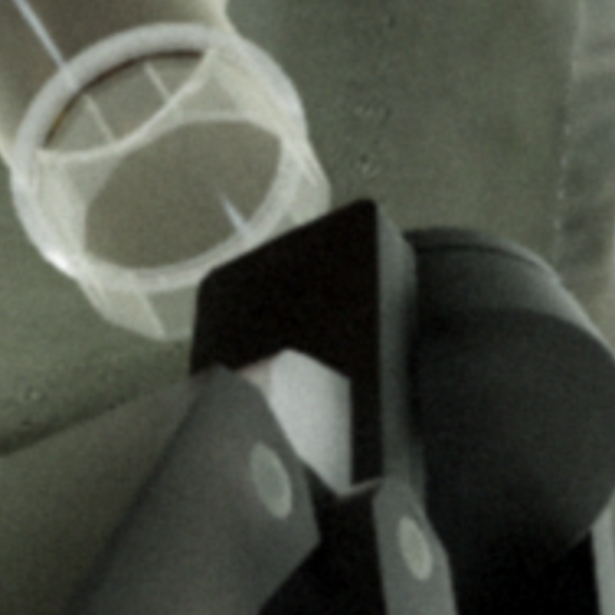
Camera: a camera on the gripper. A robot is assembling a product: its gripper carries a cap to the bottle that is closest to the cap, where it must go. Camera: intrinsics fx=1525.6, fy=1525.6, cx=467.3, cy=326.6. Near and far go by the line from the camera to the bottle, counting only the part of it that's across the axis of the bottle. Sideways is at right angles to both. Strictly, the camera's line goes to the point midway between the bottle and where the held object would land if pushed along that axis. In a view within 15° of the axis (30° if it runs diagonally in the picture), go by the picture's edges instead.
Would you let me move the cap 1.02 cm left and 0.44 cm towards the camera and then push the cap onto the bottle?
No. Tilt the cap's back end 4.1 degrees right and 5.8 degrees away from the camera, pivoting on its leading end. Then make that move, and slide it straight on.

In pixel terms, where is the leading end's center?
(408, 378)

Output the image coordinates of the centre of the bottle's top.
(204, 229)

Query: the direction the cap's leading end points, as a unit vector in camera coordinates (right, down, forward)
[-0.34, -0.53, 0.78]

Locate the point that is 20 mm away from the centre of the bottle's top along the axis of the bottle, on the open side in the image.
(260, 319)

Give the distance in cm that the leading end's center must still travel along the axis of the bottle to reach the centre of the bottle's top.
3.66 cm

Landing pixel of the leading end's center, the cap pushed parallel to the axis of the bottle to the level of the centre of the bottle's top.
(289, 209)

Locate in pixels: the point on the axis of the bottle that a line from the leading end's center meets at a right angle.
(313, 406)

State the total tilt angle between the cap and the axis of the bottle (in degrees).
7.1 degrees
